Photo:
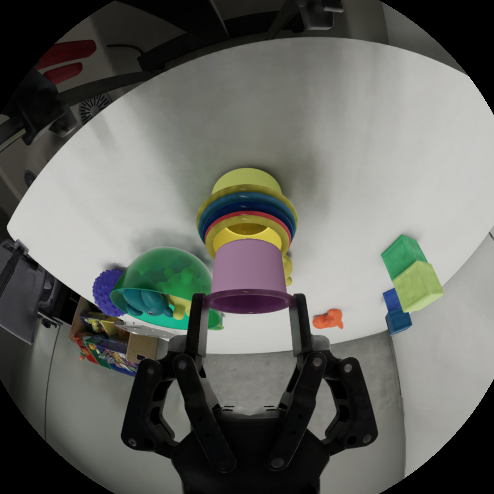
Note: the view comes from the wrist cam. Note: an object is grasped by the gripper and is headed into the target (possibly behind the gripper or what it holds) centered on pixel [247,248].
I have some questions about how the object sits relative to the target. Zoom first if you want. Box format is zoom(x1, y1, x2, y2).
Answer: zoom(140, 180, 310, 350)
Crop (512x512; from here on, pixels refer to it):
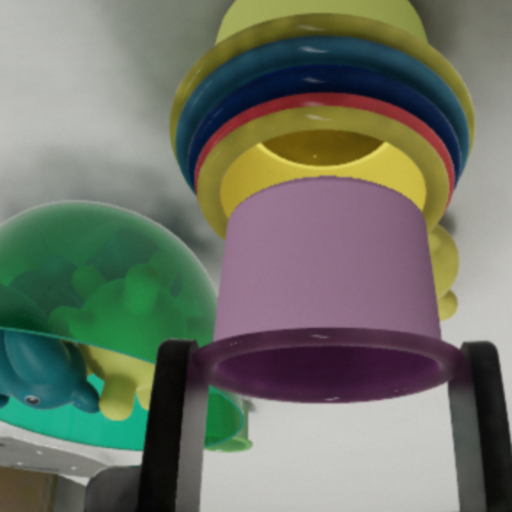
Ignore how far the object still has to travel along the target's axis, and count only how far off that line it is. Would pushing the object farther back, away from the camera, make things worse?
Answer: No
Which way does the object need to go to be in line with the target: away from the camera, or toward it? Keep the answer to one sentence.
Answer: It needs to go away from the camera.
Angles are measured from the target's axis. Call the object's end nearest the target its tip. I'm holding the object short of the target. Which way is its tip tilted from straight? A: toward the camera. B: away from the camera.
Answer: A
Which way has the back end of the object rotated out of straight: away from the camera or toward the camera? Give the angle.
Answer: Away from the camera, 8°
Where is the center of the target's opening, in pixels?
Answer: (323,207)
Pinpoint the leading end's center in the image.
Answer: (326,224)
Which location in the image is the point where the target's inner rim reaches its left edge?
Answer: (217,208)
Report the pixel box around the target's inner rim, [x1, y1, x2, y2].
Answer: [217, 130, 428, 264]
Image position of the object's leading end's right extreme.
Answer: (420,223)
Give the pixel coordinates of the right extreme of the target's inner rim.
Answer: (428,206)
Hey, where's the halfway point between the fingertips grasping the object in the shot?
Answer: (327,342)
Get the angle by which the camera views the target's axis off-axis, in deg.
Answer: 52
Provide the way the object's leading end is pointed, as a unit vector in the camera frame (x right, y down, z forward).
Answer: [0.00, -0.86, 0.51]
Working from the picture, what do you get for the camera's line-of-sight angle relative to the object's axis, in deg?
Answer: 61
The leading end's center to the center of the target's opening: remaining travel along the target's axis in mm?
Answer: 9 mm
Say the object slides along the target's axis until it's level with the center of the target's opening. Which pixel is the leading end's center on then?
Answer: (326,196)
